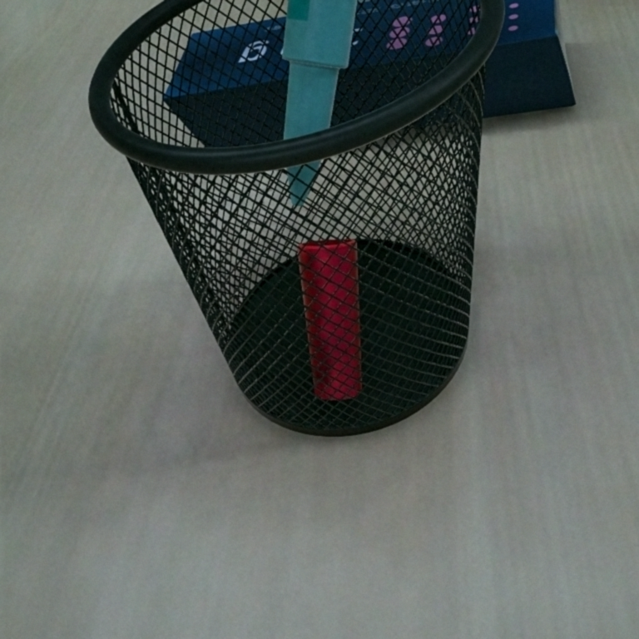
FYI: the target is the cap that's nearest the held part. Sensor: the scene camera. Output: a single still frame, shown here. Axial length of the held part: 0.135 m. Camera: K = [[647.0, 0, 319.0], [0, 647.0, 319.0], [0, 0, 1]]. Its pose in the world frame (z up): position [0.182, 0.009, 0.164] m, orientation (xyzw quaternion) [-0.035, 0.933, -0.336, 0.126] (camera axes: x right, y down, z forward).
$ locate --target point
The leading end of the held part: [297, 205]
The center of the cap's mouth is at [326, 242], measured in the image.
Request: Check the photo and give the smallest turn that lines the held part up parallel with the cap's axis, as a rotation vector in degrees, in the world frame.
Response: [6, 11, 9]
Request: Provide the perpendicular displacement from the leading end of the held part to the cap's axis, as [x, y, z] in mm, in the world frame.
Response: [-5.3, -5.8, -4.3]
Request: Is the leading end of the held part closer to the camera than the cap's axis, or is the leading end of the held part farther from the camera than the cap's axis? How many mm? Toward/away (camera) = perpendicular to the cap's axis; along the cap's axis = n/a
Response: Unclear from this view: somewhere between 11.0 mm closer and 1.0 mm closer. A closer look or another angle would help.
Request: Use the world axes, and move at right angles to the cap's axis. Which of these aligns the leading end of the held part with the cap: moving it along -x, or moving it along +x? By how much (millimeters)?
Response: 5.3 mm -x
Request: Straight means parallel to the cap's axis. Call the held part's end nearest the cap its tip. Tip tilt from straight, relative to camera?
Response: 10° away from the camera.
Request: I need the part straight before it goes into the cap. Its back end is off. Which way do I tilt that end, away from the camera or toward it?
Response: Away from the camera.
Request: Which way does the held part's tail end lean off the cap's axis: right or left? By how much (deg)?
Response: 12 deg right
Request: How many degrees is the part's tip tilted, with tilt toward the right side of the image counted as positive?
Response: -12°
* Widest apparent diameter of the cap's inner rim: 50 px
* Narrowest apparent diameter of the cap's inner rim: 6 px
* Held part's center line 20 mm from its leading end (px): [307, 127]
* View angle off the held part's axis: 77 deg
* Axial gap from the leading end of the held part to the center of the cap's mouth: 11.1 mm
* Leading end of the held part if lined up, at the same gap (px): [323, 201]
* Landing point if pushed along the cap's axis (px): [301, 247]
